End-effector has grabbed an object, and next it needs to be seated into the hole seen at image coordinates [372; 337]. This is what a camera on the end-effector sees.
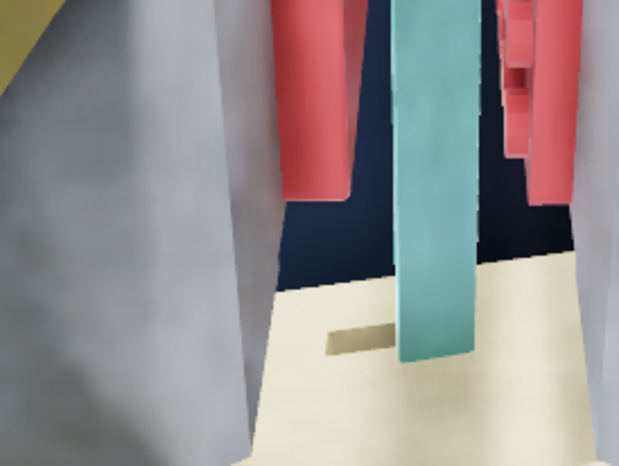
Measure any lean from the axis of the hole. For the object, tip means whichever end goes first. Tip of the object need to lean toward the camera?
Yes
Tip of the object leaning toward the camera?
No
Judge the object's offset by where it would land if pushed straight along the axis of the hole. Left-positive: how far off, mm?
-6 mm
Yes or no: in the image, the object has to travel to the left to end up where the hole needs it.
Yes
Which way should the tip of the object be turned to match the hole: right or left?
Right
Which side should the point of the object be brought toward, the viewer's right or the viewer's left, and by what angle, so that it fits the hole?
The viewer's right, 7°
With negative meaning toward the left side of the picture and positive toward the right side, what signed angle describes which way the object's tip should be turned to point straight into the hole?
+7°
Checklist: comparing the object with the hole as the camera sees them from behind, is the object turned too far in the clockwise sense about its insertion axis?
No
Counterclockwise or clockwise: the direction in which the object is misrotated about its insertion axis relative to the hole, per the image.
counterclockwise
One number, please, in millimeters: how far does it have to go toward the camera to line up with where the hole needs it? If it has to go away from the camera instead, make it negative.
-11 mm
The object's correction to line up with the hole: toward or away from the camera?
Away
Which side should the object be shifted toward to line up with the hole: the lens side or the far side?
the far side
